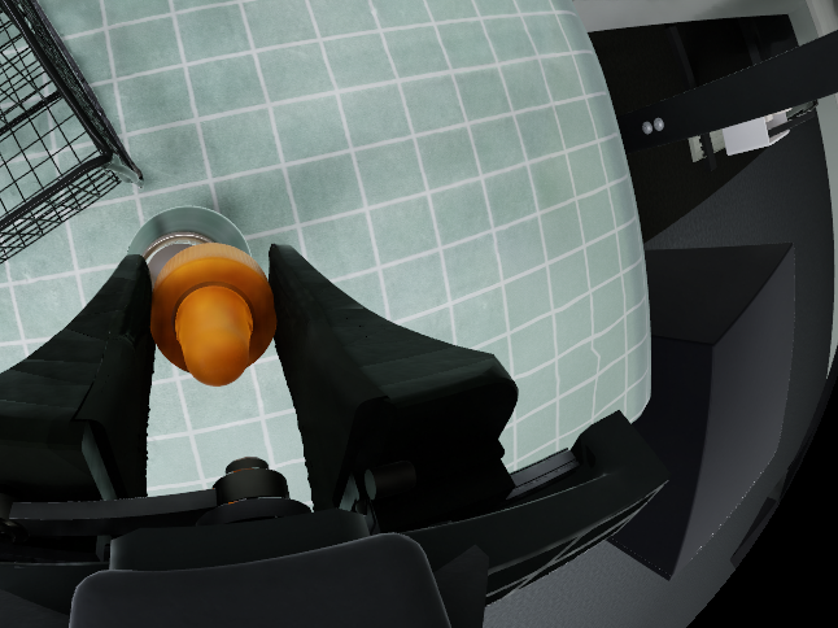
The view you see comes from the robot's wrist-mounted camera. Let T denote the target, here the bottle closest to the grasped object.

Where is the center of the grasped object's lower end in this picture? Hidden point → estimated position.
x=211, y=300
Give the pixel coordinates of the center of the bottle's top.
x=183, y=281
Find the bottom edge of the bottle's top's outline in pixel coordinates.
x=183, y=321
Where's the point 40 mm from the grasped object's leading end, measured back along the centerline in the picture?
x=216, y=357
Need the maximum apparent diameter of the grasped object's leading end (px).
117 px
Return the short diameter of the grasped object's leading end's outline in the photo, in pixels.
111 px
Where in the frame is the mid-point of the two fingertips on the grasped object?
x=209, y=279
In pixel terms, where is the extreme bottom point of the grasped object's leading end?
x=211, y=354
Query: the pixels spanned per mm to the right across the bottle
3.1
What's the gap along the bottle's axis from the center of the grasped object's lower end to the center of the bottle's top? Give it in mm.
Can't tell exactly when looking along the axis: about 18 to 34 mm. A side view would settle it.
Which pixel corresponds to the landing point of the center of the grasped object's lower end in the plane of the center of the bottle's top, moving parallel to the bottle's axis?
x=210, y=289
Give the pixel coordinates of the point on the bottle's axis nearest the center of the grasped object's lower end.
x=179, y=290
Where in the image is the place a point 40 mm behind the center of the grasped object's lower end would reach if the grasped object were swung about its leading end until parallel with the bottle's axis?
x=215, y=330
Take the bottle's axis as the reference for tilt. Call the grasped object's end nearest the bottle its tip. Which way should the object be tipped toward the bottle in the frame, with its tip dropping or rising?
dropping
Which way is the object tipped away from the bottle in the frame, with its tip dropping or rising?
rising
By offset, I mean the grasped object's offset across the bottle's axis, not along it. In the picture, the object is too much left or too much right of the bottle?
Too much right
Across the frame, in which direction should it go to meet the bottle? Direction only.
left
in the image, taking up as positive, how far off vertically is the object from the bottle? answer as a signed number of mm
-2.6 mm
